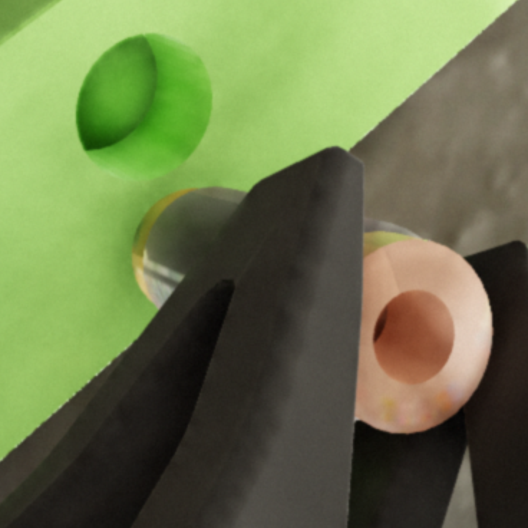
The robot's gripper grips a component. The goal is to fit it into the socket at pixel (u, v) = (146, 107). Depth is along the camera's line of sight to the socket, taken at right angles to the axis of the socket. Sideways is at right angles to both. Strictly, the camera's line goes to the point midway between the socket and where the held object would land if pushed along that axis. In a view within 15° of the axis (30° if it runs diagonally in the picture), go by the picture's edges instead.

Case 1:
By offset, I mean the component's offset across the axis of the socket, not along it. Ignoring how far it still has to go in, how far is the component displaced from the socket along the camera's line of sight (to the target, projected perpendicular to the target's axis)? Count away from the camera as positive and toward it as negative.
+13 mm
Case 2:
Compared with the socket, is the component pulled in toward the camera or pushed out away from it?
Pushed out
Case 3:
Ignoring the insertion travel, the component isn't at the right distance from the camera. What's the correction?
Bring it closer to the camera.
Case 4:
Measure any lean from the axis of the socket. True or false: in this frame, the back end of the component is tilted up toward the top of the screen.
True
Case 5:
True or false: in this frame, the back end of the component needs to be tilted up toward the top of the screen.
False
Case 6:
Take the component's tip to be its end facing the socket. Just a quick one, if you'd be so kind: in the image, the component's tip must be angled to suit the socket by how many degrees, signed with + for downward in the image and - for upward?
-5°
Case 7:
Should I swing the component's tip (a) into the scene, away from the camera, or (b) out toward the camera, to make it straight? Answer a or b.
b
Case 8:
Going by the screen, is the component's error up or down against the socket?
The error is down on the screen.
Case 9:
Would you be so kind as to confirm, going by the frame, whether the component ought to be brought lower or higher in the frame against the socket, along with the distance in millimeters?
Higher, 13 mm
